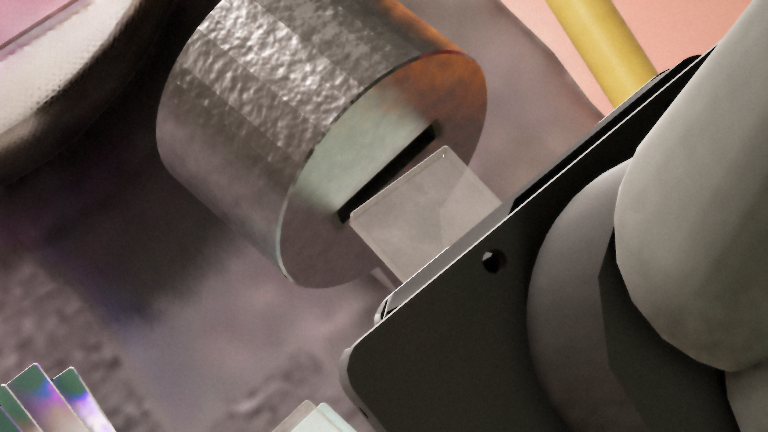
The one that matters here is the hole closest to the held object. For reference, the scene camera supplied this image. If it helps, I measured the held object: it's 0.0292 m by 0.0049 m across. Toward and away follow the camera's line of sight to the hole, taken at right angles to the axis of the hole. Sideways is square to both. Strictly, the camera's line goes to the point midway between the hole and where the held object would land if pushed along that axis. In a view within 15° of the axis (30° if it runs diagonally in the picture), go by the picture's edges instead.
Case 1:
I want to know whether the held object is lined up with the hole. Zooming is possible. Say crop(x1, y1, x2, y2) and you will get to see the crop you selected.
crop(300, 60, 500, 260)
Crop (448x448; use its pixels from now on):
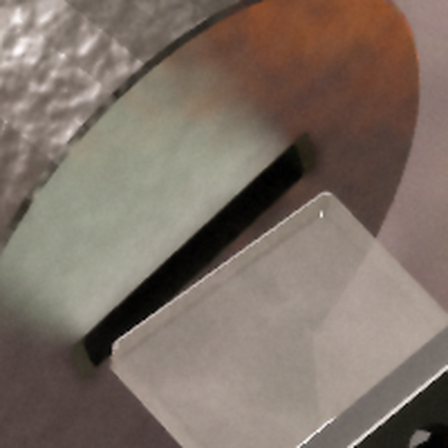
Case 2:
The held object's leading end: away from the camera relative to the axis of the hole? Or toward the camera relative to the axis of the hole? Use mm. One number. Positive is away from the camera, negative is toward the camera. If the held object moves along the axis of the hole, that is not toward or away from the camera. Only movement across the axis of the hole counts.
-0.3
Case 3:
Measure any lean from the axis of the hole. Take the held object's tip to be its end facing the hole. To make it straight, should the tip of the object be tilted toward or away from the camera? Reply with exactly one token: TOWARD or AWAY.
AWAY
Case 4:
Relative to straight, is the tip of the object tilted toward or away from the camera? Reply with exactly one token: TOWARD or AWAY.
TOWARD
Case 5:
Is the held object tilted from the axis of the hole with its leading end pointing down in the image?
No
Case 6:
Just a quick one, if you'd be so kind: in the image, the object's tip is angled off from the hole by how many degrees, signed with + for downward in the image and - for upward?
-7°
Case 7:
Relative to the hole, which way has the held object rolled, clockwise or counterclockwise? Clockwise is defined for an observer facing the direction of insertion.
Clockwise
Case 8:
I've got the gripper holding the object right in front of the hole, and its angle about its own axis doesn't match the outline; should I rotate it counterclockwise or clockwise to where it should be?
Rotate it 9° counterclockwise.
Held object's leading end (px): [217, 275]
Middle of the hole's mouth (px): [195, 255]
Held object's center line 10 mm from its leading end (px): [282, 344]
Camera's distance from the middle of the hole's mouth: 41.5 cm
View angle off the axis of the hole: 61 degrees
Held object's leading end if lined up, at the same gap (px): [219, 276]
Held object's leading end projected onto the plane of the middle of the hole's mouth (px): [193, 255]
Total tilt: 12 degrees
